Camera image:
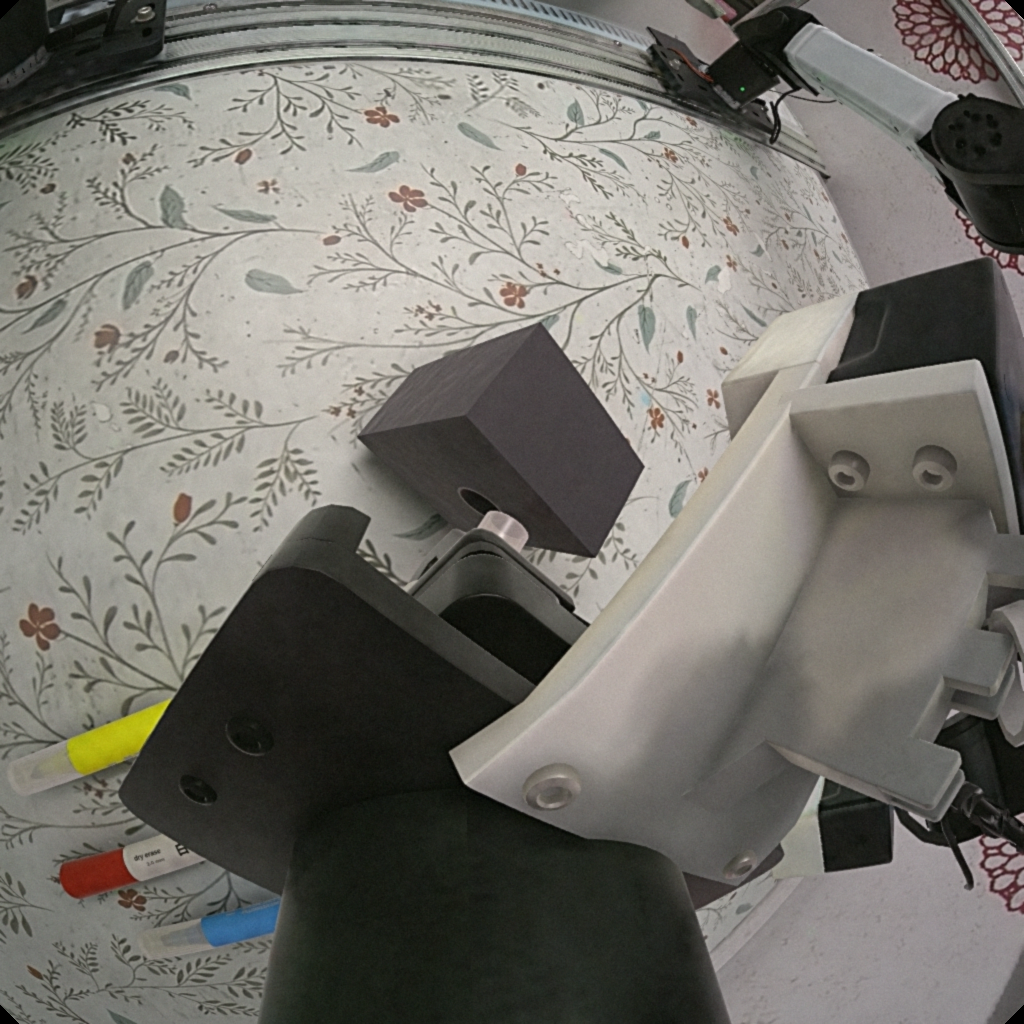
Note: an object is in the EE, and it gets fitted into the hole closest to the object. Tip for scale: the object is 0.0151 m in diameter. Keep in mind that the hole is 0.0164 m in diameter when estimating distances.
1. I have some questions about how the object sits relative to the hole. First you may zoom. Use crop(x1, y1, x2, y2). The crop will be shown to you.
crop(420, 430, 610, 620)
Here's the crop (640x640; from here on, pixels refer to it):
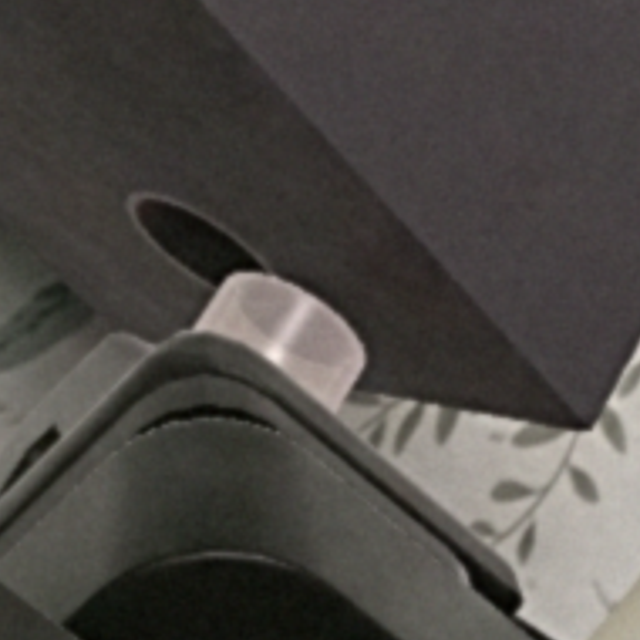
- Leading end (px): (294, 323)
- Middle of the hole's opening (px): (205, 251)
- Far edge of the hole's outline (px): (193, 273)
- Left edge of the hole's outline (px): (135, 205)
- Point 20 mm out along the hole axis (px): (91, 418)
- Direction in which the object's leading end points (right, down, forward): [0.49, -0.76, 0.43]
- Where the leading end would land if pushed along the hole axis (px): (311, 298)
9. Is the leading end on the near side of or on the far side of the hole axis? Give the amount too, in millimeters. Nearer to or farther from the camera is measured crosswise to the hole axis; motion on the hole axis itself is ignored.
6.1 mm to the near side
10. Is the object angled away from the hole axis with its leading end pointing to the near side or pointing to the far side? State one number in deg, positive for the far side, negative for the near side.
6
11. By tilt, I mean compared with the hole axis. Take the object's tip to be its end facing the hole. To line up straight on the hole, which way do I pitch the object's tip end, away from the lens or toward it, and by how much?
Toward the lens, 6°
